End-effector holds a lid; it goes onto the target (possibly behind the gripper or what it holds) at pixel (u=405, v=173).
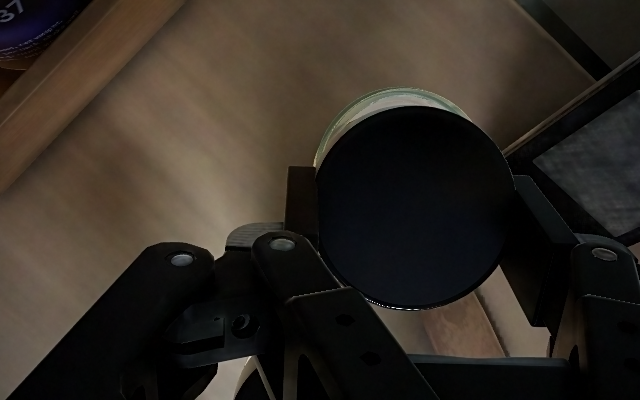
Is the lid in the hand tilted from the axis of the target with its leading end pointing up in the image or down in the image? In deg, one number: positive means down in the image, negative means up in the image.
-5
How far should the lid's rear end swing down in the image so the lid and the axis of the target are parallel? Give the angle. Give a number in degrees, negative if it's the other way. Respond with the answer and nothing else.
-5
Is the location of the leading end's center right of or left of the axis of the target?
left
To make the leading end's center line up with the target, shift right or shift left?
right
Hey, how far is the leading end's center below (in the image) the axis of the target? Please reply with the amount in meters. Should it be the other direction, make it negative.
0.008
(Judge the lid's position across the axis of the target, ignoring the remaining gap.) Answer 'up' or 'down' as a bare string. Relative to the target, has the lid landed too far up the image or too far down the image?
down
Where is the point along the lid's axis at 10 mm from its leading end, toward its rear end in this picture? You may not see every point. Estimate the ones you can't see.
x=412, y=209
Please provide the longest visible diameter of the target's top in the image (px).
172
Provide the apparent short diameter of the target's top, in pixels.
166
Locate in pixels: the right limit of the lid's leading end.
x=503, y=203
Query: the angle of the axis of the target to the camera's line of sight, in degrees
9
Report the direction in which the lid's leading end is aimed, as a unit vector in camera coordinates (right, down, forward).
[-0.03, -0.14, 0.99]
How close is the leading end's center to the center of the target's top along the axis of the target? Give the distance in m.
Unclear when looking along the axis: probably 0.000 to 0.015 m. A side view would settle it.
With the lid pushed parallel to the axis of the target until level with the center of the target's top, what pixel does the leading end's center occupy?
x=402, y=202
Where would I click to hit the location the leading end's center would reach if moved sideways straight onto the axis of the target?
x=410, y=173
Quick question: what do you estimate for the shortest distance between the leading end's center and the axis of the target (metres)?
0.008
